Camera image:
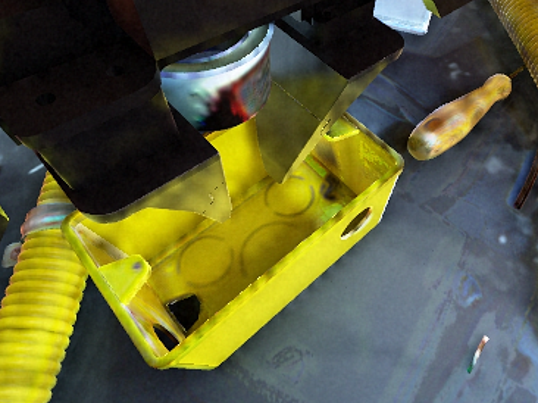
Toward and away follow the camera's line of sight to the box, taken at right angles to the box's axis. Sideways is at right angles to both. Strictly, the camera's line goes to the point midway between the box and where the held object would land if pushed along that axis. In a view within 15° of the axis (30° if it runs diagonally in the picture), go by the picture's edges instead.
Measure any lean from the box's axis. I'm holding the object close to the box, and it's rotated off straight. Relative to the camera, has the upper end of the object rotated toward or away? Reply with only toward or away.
toward

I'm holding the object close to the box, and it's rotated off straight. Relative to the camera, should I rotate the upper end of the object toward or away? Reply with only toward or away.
away

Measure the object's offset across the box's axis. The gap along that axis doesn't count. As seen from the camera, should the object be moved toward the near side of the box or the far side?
near

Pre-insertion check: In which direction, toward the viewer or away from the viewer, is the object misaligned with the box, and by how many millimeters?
Away from the viewer, 20 mm

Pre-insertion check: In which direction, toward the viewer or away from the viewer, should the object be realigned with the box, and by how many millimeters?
Toward the viewer, 20 mm
